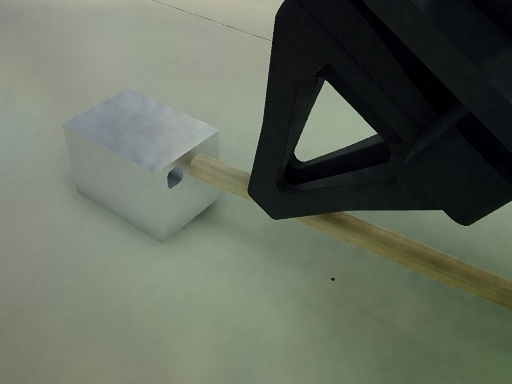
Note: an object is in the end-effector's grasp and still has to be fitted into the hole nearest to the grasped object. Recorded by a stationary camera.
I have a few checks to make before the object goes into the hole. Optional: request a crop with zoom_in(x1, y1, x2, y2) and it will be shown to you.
zoom_in(150, 90, 260, 200)
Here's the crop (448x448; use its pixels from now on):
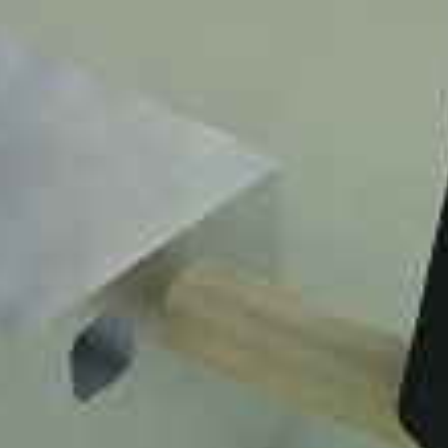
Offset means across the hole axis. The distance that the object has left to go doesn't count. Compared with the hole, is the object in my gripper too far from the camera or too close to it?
It's too far from the camera.
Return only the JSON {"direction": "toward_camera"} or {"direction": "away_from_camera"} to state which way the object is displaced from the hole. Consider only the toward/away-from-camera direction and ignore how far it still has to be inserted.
{"direction": "away_from_camera"}
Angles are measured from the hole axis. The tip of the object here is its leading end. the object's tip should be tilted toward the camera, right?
no
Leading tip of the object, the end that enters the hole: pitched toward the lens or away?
Toward the lens
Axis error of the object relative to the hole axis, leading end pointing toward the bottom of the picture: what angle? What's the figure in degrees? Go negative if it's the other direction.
3.9
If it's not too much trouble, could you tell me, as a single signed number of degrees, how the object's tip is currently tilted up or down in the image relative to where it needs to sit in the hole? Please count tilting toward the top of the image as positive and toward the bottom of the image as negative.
-3.9°
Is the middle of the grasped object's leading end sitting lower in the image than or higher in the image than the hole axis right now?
higher
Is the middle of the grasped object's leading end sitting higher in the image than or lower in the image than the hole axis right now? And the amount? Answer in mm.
7 mm higher
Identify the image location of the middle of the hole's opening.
[102, 353]
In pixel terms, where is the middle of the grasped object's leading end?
[183, 301]
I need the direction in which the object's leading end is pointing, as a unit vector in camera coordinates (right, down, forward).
[-0.87, -0.37, 0.32]
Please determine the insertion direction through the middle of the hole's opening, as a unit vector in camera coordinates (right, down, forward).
[-0.81, -0.40, 0.43]
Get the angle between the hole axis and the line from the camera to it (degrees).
56.4
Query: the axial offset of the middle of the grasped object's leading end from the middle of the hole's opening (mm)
2
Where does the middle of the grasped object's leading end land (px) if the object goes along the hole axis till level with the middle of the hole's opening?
[163, 291]
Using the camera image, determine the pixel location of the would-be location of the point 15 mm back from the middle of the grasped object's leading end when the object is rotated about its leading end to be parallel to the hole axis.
[312, 366]
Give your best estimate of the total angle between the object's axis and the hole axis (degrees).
7.9
